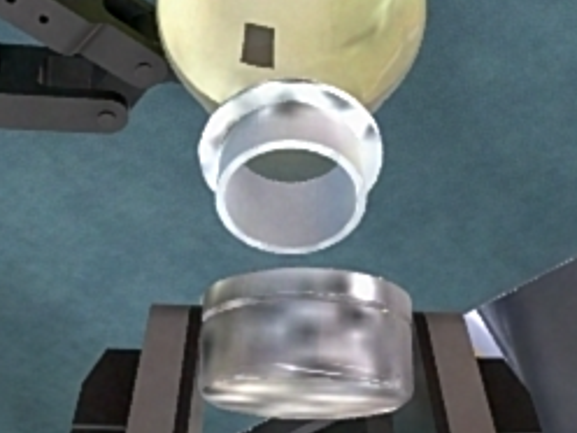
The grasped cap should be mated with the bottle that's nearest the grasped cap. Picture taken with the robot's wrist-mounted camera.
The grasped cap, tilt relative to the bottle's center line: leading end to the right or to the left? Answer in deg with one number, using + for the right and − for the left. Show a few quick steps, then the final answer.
Leading end at (305, 302)
10 mm back along its center line: (305, 380)
If it were straight, that would be at (307, 367)
The difference has a component of 2.3 px to the left
At about 7.96 px/mm, that's 2.3 / 7.96 = 0.3 mm
Its back end leans asin(0.3 / 10) = 2° that way, so its leading end points to the right
Answer: 2
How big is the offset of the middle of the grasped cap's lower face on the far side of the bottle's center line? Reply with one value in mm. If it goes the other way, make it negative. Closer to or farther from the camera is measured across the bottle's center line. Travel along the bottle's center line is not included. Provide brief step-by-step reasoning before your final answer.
Leading end at (305, 302), bottle at (290, 201)
Gap along the axis ≈ 24.0 mm
Pushed straight on, it lands at (302, 182)
Its miss has a component of 18.2 px nearer to the camera
Scale that way ≈ 4.64 px/mm
Offset = 18.2 / 4.64 = 3.9 mm
Answer: -3.9
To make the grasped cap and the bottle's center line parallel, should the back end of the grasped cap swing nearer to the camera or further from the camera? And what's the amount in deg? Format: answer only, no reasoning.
Nearer, 23°
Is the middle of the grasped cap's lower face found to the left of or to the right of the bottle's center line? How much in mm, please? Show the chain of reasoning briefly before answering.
Leading end at (305, 302), bottle at (290, 201)
Gap along the axis ≈ 24.0 mm
Pushed straight on, it lands at (302, 182)
Its miss has a component of 11.9 px to the right
Scale that way ≈ 6.18 px/mm
Offset = 11.9 / 6.18 = 1.9 mm
Answer: Right, 1.9 mm
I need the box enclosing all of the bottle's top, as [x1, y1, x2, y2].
[215, 141, 366, 254]
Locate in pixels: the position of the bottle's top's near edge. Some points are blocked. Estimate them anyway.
(289, 141)
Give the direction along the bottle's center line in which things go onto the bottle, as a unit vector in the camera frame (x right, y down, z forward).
[0.00, -0.55, 0.84]
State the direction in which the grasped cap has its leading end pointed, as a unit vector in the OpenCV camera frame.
[0.02, -0.83, 0.56]
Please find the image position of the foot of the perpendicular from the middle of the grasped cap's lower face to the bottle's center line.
(292, 322)
